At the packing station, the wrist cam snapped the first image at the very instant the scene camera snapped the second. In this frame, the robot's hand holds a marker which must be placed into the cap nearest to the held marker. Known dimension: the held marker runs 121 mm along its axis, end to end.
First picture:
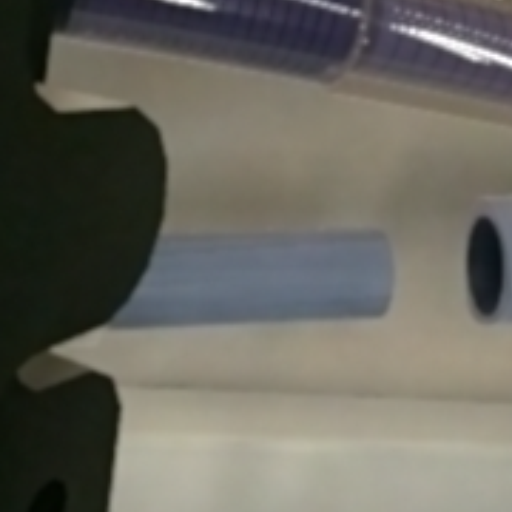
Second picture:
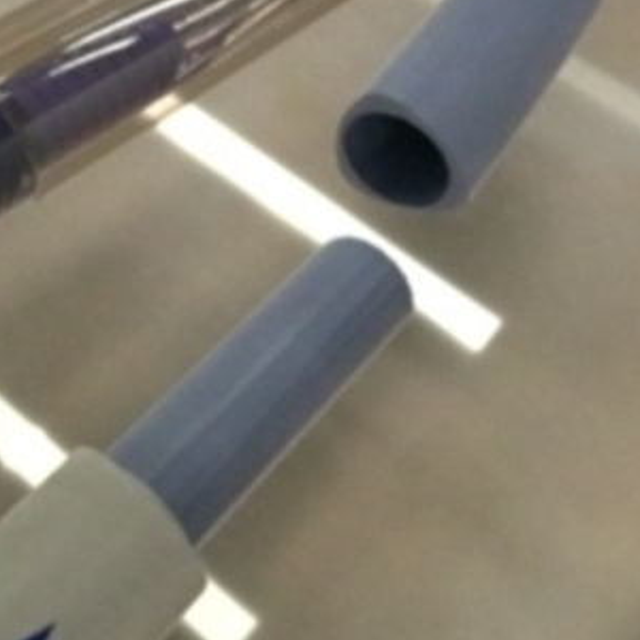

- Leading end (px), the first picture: (376, 272)
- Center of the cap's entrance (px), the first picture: (485, 266)
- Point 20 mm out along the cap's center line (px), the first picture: (284, 274)
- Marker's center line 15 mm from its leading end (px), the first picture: (230, 277)
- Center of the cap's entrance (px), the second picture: (395, 160)
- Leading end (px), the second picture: (366, 281)
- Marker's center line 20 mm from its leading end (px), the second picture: (208, 442)
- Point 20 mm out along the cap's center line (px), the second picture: (265, 325)
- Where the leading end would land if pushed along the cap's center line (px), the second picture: (422, 205)
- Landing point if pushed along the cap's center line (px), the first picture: (468, 269)

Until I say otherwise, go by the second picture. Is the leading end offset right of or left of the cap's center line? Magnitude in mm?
4.1 mm right

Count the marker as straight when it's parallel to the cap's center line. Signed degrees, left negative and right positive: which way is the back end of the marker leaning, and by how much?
-6°

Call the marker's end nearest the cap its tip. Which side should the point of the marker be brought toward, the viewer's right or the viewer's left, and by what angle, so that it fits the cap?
The viewer's left, 6°

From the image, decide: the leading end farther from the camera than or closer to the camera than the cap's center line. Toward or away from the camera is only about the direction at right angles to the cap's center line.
Farther

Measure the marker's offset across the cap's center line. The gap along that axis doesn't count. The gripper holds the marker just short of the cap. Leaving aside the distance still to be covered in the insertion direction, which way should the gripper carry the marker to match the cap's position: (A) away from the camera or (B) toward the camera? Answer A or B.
B

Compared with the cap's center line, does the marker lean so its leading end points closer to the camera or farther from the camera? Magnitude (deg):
4 degrees farther
